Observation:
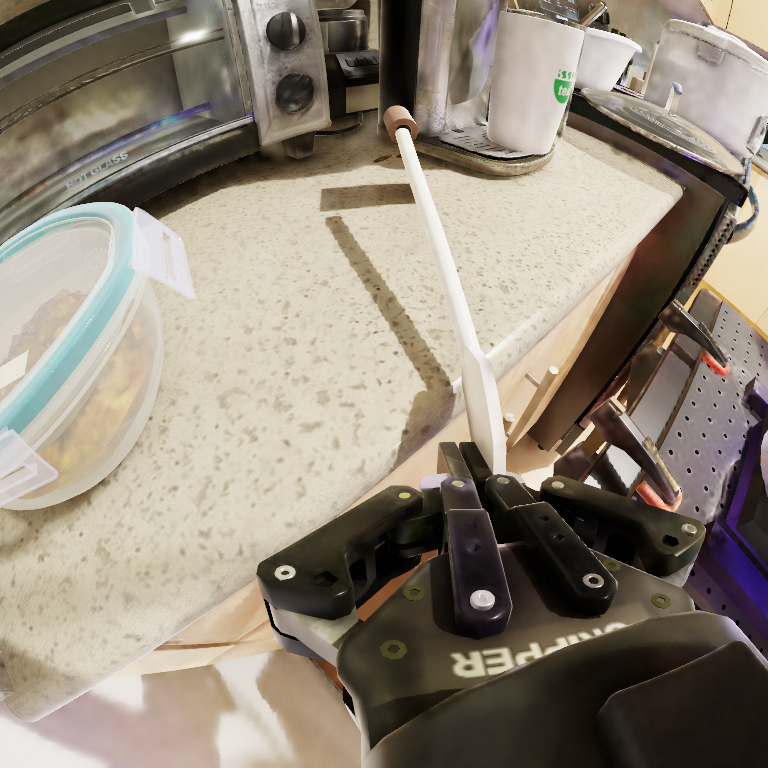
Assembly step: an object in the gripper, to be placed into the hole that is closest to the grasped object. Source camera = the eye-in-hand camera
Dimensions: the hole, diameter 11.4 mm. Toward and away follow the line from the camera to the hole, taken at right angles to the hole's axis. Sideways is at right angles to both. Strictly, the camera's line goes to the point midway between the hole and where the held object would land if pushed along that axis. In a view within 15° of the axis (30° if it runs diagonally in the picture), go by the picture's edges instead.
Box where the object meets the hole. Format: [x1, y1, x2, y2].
[360, 80, 460, 180]
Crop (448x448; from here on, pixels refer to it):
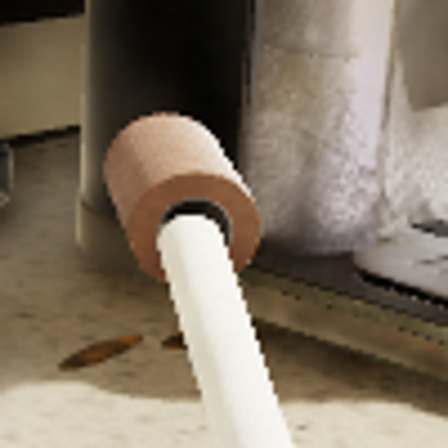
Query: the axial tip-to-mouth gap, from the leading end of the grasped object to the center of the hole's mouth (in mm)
10.0 mm
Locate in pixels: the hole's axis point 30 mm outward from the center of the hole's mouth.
x=224, y=289
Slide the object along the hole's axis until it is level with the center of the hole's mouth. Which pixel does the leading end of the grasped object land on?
x=179, y=218
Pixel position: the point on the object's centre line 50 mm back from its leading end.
x=240, y=430
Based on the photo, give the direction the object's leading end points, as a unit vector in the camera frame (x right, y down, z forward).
[-0.12, -0.94, 0.31]
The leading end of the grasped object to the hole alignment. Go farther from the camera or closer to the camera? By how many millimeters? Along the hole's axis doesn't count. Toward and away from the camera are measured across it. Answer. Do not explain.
Farther, 3.3 mm
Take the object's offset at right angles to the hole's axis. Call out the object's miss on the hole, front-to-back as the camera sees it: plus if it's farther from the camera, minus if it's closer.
-3.3 mm
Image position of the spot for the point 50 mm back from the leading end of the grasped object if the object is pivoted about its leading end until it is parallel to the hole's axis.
x=240, y=344
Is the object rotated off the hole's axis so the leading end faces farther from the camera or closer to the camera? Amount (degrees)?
Closer, 16°
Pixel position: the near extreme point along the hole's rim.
x=181, y=202
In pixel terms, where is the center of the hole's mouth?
x=195, y=231
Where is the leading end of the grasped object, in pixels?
x=188, y=235
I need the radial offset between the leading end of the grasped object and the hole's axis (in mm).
3.6 mm
